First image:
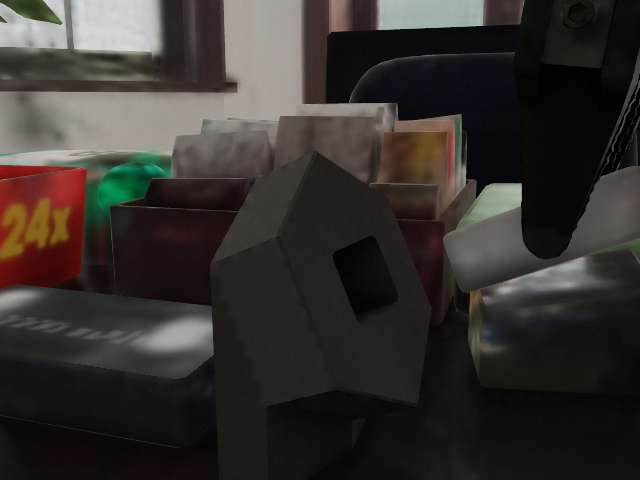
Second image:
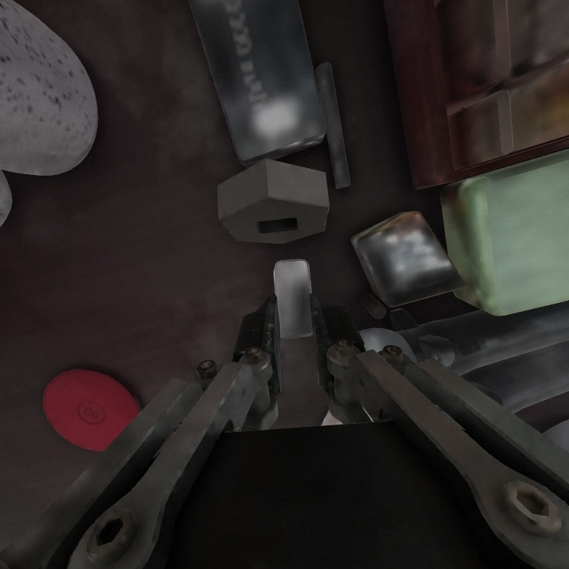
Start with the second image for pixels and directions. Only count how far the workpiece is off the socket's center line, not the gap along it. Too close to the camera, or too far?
Too far.
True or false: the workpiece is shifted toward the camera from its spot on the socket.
False
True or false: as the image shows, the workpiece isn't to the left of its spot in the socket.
True
